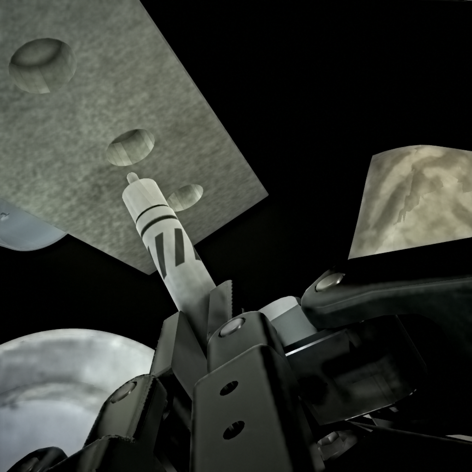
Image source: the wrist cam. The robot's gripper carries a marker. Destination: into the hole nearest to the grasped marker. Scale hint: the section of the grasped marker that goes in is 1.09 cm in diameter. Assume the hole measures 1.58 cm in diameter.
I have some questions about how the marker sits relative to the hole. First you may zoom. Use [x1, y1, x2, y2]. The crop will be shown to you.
[40, 90, 250, 300]
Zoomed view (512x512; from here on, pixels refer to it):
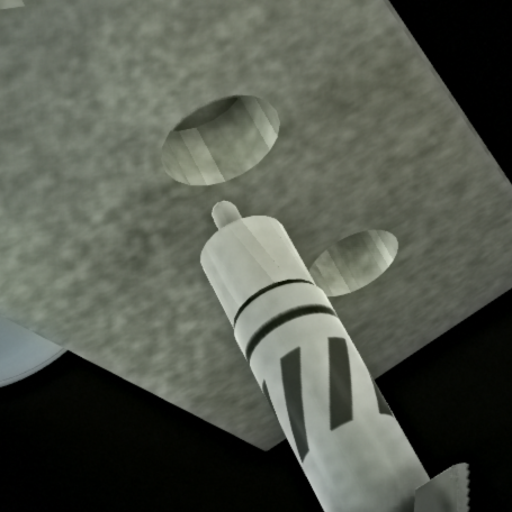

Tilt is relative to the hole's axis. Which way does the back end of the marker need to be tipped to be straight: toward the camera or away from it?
The back end needs to be tipped away from the camera.

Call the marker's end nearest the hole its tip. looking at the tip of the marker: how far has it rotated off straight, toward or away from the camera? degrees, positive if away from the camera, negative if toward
+1.8°

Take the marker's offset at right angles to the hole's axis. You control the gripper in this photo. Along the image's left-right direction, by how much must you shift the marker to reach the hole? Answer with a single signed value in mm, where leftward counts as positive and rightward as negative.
-3.9 mm

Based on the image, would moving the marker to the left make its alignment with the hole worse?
Yes

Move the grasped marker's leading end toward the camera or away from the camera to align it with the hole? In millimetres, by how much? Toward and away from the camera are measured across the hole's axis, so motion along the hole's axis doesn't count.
Toward, 1.5 mm

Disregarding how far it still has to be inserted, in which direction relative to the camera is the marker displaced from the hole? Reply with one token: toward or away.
away

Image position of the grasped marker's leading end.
(220, 204)

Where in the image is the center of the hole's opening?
(221, 141)

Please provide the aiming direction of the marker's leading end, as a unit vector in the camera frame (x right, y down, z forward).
[-0.47, -0.76, 0.44]

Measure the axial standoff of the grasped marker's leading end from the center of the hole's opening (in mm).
7.4 mm

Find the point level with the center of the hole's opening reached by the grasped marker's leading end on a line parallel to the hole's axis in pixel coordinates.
(197, 162)

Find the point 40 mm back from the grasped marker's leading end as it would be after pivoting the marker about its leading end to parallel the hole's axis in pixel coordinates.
(358, 464)

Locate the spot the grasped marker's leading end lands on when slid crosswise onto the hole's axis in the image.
(244, 183)
